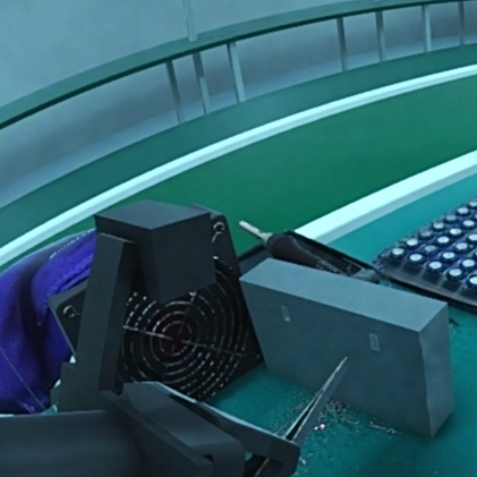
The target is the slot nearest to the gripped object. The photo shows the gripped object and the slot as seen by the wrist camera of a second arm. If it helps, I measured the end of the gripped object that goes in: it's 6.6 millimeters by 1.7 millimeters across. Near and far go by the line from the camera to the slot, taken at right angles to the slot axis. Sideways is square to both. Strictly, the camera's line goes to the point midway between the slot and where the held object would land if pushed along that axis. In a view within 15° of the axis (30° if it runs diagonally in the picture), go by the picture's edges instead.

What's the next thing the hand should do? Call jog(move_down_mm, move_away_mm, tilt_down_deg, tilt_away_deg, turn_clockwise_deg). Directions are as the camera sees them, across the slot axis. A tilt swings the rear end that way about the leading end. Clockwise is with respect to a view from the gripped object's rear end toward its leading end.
jog(2.8, -2.0, -11, -13, 2)
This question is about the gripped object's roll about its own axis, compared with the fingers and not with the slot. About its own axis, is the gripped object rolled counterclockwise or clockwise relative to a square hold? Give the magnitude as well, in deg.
Can't tell exactly from this view: somewhere between 30.0° clockwise and 6.0° counterclockwise. A closer look or another angle would help.
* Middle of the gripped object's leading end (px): [348, 359]
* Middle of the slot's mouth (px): [374, 341]
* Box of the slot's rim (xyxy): [370, 334, 378, 349]
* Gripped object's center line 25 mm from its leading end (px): [322, 397]
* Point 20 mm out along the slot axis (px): [352, 363]
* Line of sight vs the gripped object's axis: 69.0°
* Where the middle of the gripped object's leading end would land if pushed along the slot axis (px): [369, 339]
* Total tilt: 16.5°
